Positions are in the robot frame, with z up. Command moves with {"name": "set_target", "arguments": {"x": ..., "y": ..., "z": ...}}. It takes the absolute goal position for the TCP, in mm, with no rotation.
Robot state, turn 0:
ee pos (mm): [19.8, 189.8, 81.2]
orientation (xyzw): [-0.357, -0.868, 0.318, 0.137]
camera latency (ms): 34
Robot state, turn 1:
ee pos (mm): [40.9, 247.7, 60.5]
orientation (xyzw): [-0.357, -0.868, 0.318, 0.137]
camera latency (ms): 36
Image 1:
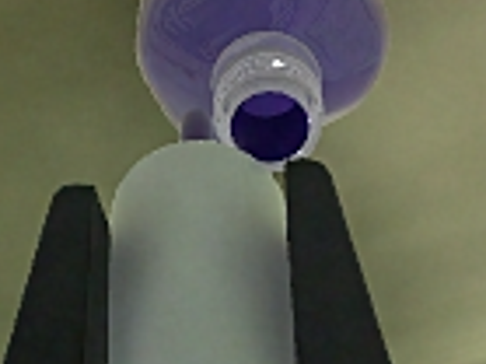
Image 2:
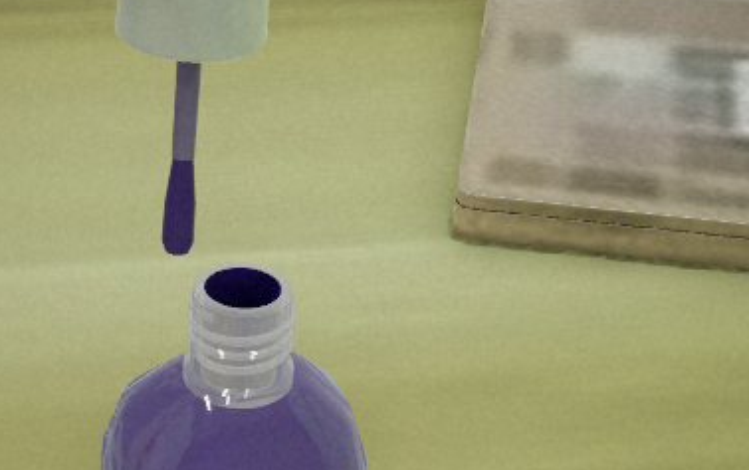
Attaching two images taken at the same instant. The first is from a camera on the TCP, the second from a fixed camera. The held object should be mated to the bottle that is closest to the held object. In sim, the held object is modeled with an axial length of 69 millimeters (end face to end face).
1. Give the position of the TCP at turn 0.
[19.8, 189.8, 81.2]

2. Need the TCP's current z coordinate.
60.5 mm
